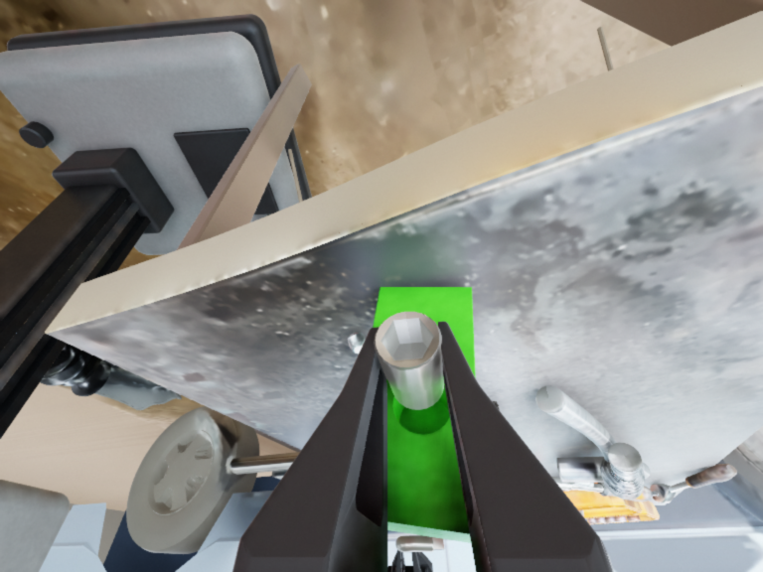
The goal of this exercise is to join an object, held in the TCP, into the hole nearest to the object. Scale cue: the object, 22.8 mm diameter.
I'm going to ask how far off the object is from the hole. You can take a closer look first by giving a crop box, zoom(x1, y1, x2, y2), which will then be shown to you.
zoom(350, 310, 500, 460)
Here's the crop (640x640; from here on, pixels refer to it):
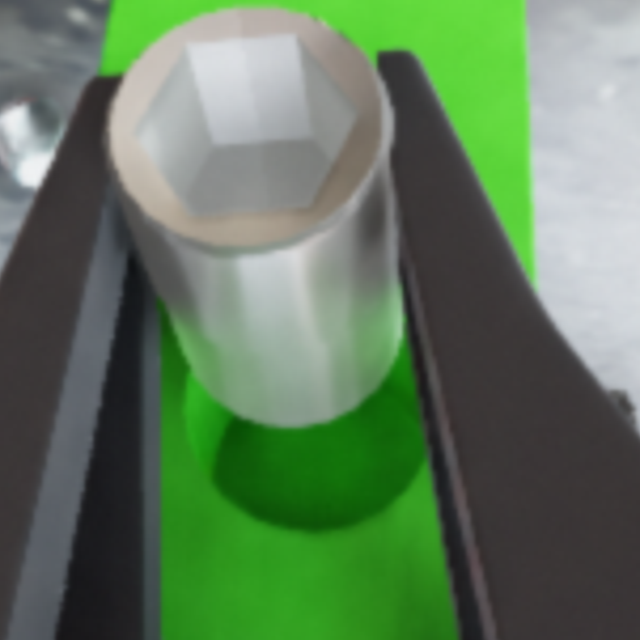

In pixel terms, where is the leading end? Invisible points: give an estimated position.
[290, 318]

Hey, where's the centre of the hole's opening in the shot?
[308, 401]

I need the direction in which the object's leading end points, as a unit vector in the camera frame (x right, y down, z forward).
[0.18, 0.63, 0.76]

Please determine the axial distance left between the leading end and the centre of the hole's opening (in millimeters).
3.5 mm

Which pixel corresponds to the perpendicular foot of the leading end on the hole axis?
[305, 387]

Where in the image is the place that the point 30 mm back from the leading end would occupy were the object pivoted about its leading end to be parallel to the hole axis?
[261, 166]

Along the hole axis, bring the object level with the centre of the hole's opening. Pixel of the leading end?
[292, 332]

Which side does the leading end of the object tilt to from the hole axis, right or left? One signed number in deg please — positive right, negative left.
1

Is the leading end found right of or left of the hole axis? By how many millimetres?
left, 0.3 mm

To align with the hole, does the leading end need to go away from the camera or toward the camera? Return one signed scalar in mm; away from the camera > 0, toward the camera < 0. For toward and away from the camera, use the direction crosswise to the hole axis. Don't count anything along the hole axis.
-7.1

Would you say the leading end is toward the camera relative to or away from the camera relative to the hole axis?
away

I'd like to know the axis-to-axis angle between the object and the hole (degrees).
1°

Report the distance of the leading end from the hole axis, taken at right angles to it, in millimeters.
7.1 mm
